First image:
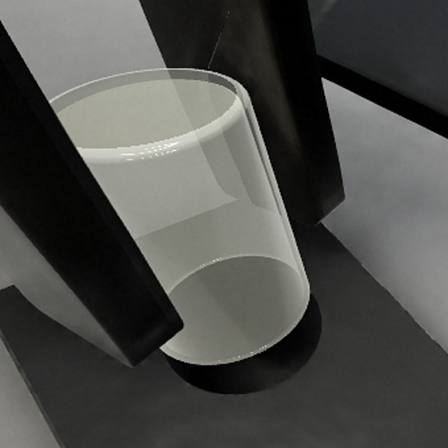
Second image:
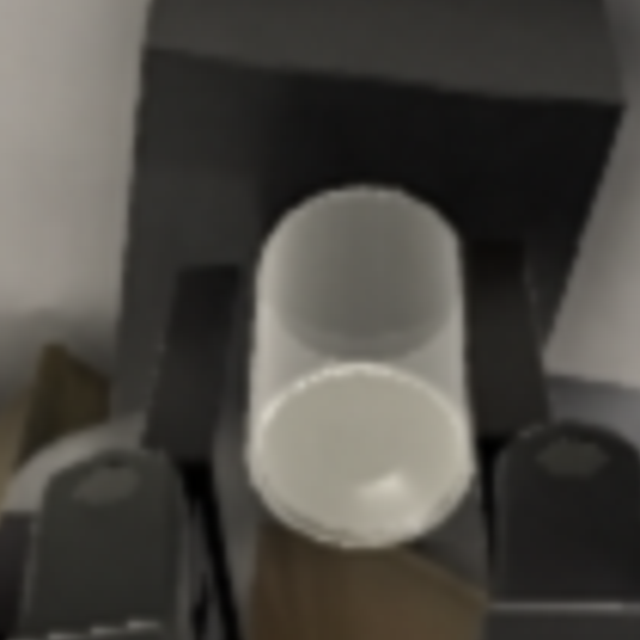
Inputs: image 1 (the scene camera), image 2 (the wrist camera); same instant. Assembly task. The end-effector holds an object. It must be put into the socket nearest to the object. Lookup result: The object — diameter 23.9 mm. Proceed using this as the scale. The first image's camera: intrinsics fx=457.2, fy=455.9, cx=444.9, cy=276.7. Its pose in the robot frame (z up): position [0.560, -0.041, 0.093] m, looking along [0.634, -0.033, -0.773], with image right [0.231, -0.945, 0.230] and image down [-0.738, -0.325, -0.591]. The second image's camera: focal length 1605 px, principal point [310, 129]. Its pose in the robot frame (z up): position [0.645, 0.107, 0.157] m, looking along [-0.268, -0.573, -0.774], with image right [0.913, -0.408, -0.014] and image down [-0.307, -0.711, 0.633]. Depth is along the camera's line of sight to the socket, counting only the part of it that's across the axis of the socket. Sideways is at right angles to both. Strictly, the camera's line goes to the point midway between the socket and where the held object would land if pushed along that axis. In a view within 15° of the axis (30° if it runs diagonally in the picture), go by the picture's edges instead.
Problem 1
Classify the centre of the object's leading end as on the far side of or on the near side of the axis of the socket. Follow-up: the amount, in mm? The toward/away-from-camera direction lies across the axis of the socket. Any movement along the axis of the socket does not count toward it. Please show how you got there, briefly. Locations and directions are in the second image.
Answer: The second image: leading end at [363, 280], socket at [364, 263]
The first image: leading end at [233, 303], socket at [245, 324]
Let g be the gap along the axis, d the offset away from the second image's camera, and s the offset to the right in the second image
s ≈ -0.1 mm
In the second image it looks 1.9 mm out along the axis: 0.69 g + 0.72 d = 1.9
In the first image it looks 3.8 mm out along the axis: 0.52 g - 0.73 d + 0.43 s = 3.8
Solving: g = 4.7 mm, d = -1.9 mm
=> Near side, 1.9 mm
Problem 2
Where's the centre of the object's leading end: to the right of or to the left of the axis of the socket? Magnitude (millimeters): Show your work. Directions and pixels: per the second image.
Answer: Leading end at [363, 280], socket at [364, 263]
Gap along the axis ≈ 4.8 mm
Pushed straight in, it lands at [362, 251]
Its miss has a component of 1.3 px left
Scale that way ≈ 8.56 px/mm
Offset = 1.3 / 8.56 = 0.2 mm
=> Left, 0.2 mm
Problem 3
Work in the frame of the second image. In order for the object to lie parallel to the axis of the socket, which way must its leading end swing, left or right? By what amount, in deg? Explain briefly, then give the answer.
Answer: Leading end at [363, 280]
30 mm back along its center line: [360, 440]
If it were straight, that would be at [366, 494]
The difference has a component of 5.1 px left
At about 10.15 px/mm, that's 5.1 / 10.15 = 0.5 mm
Its rear end leans asin(0.5 / 30) = 1° that way, so its leading end points right
=> Left, 1°
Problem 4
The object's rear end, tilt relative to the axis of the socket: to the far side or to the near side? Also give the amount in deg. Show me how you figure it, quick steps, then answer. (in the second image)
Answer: If it were straight, the object would be seen about 45° from end-on
It's seen about 31° from end-on
Its rear end leans 45 - 31 = 14° to the near side, so its leading end points to the far side
=> Near side, 14°
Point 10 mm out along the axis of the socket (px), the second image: [365, 325]
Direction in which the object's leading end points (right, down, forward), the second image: [0.04, -0.43, 0.90]
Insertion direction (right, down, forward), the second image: [0.01, -0.63, 0.77]
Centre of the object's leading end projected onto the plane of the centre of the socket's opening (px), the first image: [237, 318]
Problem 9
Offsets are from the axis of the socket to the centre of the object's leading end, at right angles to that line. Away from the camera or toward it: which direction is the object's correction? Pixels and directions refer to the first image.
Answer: Toward the camera.
